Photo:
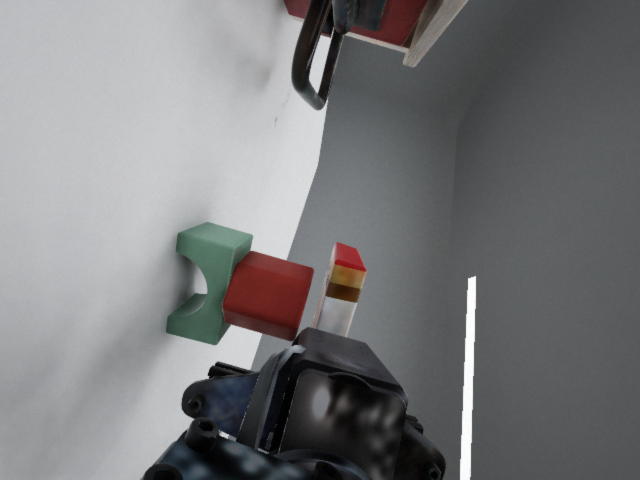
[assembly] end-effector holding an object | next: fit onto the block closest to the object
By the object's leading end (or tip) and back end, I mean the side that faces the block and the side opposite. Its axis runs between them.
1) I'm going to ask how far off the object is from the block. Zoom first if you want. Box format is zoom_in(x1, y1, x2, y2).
zoom_in(190, 190, 440, 440)
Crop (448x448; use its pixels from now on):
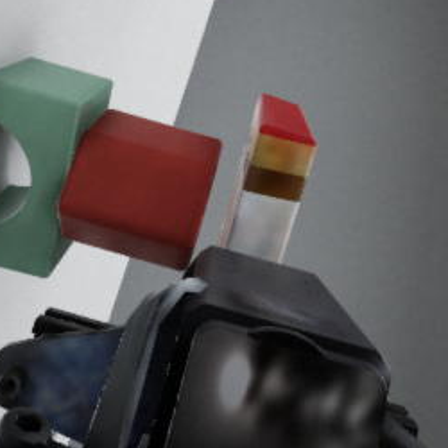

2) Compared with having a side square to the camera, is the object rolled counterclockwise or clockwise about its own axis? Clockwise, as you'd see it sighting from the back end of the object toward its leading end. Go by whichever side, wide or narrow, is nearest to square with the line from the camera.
counterclockwise
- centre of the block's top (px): [206, 203]
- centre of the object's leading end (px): [229, 210]
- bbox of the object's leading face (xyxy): [191, 89, 260, 361]
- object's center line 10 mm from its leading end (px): [258, 218]
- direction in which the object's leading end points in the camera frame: [-0.96, -0.26, 0.01]
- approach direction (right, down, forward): [-0.96, -0.27, 0.00]
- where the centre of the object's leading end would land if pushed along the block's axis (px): [205, 204]
